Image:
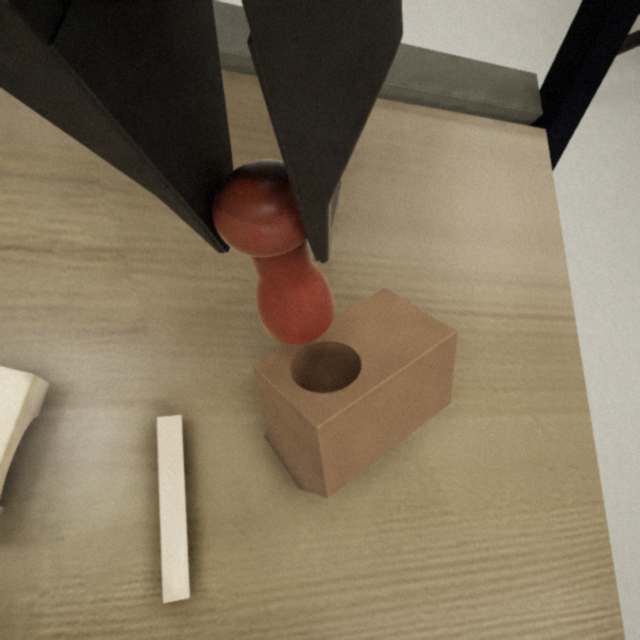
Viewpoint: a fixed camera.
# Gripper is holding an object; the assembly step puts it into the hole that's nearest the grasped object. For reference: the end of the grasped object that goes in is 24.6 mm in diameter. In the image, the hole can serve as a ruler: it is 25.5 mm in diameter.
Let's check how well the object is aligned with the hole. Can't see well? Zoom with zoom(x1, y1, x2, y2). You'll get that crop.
zoom(150, 100, 530, 480)
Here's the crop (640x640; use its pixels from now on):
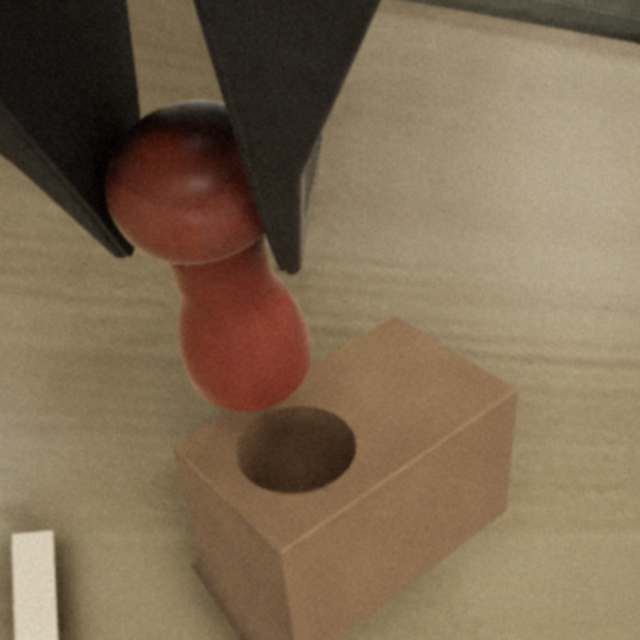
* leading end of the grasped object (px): (250, 362)
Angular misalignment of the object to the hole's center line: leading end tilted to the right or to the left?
right
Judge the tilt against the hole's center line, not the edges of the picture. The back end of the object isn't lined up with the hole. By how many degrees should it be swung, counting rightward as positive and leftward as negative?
+5°
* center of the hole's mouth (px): (295, 447)
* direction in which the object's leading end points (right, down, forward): [0.14, 0.57, 0.81]
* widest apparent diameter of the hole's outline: 121 px
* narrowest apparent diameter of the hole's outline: 86 px
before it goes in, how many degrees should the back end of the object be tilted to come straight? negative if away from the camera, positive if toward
-14°
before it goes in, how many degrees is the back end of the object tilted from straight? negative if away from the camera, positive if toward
+14°
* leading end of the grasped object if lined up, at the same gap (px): (285, 367)
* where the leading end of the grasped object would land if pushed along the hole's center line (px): (263, 442)
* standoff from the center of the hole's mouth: 2.2 cm
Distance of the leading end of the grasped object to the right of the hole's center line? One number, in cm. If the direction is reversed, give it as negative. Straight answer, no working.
-0.7
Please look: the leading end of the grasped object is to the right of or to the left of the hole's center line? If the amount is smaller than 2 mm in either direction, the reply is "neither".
left
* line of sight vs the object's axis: 38 degrees
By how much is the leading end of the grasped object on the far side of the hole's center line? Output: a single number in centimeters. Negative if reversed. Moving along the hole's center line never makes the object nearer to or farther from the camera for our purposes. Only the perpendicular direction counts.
0.3
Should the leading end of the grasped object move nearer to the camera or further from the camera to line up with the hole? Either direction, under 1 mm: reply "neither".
nearer
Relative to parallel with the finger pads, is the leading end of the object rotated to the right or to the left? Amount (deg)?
right, 1 degree
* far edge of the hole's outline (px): (289, 407)
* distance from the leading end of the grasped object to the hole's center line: 0.7 cm
